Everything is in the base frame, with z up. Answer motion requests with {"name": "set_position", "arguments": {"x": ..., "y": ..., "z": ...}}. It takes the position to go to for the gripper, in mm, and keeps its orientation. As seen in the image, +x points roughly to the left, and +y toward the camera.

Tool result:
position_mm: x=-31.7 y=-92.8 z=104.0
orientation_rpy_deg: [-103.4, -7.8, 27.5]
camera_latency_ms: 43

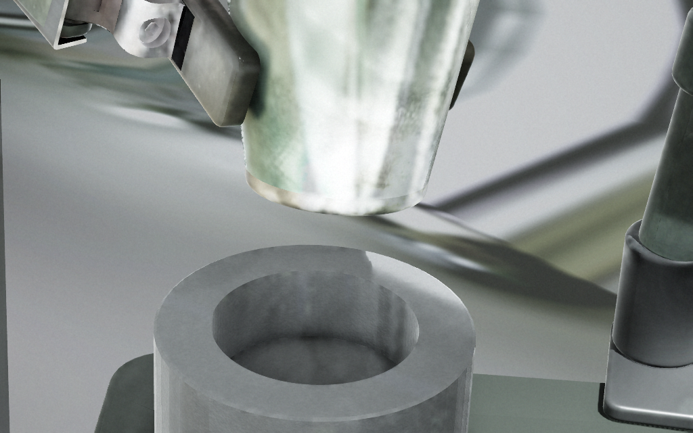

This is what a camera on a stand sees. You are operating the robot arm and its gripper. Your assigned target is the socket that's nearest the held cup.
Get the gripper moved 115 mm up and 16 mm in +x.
{"name": "set_position", "arguments": {"x": -15.7, "y": -92.8, "z": 219.0}}
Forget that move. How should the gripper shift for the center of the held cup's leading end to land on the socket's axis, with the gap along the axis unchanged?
{"name": "set_position", "arguments": {"x": -26.9, "y": -79.3, "z": 104.0}}
